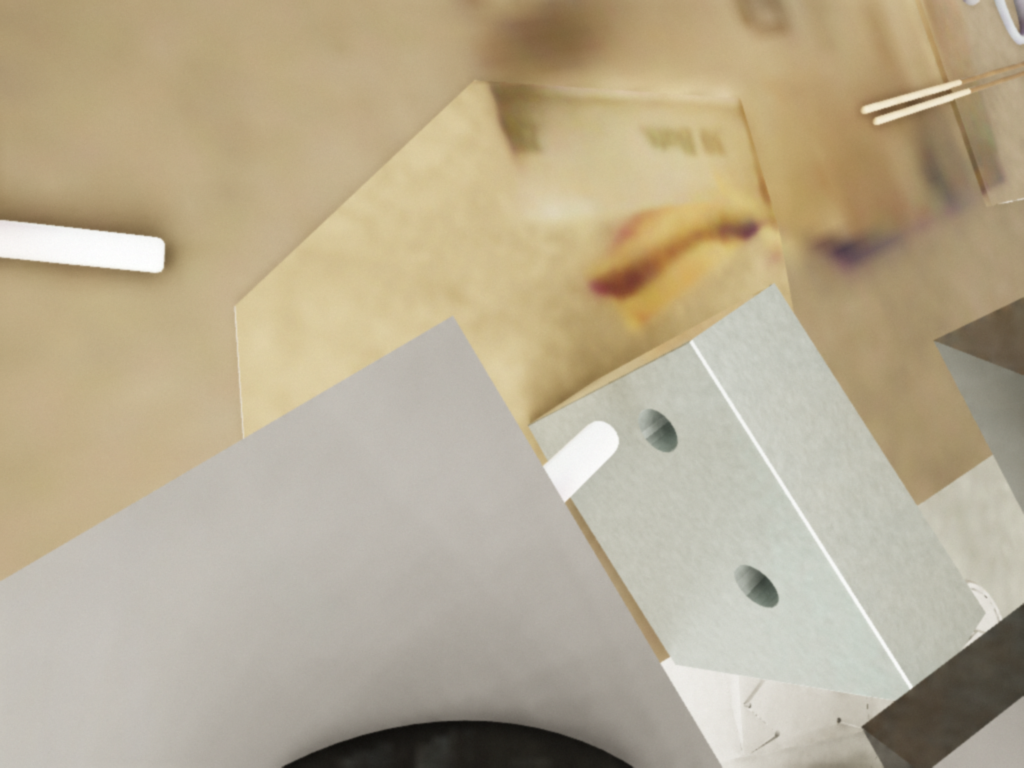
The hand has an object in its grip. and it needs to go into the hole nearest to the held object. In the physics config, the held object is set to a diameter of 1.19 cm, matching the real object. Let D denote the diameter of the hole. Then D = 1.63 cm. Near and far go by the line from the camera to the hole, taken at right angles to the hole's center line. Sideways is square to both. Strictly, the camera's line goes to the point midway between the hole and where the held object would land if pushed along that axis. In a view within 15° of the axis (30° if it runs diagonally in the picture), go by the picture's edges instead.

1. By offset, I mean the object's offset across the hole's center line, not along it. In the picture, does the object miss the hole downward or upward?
It misses upward in the picture.
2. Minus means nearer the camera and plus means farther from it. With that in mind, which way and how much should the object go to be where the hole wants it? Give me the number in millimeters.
-1.0 mm
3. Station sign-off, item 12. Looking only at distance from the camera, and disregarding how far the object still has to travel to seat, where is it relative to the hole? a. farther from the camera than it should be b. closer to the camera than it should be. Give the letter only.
a
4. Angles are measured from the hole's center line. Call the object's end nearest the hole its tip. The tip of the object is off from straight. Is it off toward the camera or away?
away
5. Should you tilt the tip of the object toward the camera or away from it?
toward
